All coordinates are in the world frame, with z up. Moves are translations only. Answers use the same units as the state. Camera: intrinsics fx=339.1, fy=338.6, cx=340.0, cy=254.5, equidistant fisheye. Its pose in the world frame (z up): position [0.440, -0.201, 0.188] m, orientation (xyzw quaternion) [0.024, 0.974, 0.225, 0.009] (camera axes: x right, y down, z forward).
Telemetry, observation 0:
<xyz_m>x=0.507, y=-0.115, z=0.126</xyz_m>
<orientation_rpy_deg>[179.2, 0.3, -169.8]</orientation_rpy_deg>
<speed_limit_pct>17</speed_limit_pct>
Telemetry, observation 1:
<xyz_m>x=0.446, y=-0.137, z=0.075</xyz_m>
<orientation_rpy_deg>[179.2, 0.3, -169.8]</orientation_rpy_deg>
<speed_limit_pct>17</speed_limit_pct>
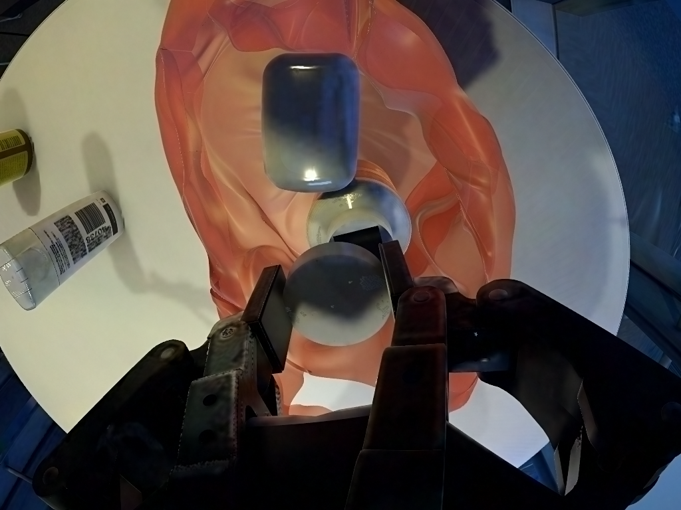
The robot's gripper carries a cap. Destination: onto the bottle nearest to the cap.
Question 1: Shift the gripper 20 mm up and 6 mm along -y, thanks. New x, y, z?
x=0.446, y=-0.143, z=0.095
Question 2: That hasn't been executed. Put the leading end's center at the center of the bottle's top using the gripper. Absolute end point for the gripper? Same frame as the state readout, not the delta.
x=0.436, y=-0.138, z=0.045
